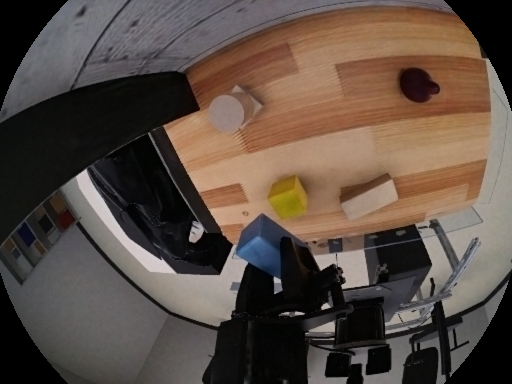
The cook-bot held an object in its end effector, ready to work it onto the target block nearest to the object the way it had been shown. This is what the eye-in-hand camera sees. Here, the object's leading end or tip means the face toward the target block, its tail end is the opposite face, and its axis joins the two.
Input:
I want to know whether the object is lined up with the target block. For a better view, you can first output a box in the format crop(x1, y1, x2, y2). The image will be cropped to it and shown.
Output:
crop(220, 140, 340, 260)
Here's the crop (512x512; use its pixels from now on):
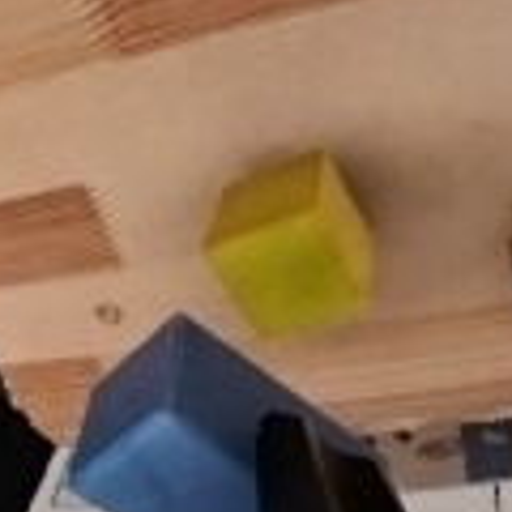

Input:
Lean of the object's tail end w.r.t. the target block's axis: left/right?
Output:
Right

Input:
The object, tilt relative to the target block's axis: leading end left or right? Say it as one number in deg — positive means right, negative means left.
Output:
-7

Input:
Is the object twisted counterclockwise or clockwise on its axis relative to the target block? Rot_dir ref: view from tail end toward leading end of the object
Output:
Counterclockwise

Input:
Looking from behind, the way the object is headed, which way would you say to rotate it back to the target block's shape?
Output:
Clockwise.

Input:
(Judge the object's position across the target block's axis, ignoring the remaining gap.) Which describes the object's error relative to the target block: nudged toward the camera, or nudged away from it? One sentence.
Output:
It's nudged away from the camera.

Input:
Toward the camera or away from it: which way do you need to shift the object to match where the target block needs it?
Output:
Toward

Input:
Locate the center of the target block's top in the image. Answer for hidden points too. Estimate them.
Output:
(285, 281)

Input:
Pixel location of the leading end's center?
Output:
(245, 425)

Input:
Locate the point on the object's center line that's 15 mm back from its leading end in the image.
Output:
(243, 479)

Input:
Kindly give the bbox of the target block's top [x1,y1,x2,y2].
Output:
[198, 208, 370, 345]

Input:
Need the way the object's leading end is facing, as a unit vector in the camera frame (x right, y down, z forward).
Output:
[0.12, -0.51, 0.85]

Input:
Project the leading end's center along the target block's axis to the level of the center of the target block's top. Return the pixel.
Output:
(268, 324)

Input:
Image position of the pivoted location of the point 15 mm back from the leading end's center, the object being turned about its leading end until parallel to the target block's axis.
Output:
(232, 481)

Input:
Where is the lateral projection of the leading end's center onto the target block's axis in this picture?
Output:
(264, 383)
